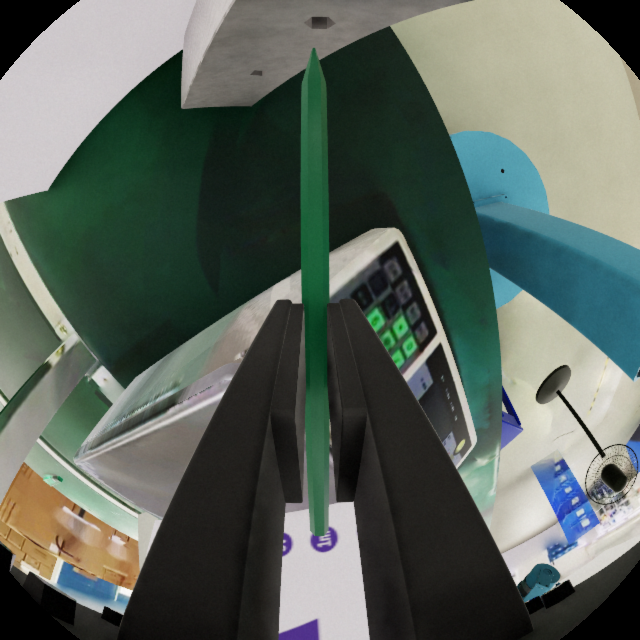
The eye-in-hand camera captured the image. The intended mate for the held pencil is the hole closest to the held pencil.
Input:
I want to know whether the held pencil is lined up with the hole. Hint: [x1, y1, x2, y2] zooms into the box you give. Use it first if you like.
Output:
[230, 0, 390, 160]
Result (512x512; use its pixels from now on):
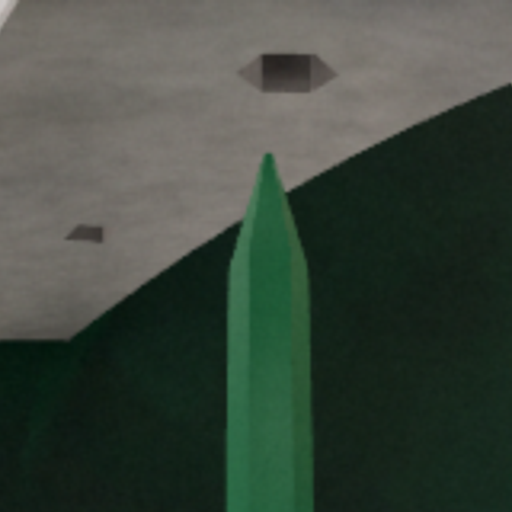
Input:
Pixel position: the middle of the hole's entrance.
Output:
[287, 73]
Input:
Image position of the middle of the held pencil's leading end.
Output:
[268, 155]
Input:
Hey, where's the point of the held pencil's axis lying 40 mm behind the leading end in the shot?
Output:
[269, 470]
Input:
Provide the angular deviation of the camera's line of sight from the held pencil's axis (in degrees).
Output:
43°
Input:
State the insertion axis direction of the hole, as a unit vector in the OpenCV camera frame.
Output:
[-0.01, -0.87, -0.48]
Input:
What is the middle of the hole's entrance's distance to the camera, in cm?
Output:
10.5 cm
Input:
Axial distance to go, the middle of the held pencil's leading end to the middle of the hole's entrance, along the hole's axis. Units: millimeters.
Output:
9.6 mm
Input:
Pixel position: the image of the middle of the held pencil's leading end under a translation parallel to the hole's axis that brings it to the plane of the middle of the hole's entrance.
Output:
[267, 85]
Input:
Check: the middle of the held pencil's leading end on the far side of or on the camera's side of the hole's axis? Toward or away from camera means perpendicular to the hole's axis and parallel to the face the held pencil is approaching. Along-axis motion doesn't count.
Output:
far side
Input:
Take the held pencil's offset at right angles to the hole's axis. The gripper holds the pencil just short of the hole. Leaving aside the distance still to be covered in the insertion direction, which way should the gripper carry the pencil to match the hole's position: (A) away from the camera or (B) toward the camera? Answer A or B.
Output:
B
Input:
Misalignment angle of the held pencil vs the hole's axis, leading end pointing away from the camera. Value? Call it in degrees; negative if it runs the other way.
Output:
19
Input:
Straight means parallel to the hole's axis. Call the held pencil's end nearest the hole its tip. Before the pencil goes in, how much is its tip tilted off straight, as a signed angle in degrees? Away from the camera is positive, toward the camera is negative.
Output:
+19°
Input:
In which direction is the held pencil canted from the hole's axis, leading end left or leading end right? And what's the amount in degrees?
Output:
0°
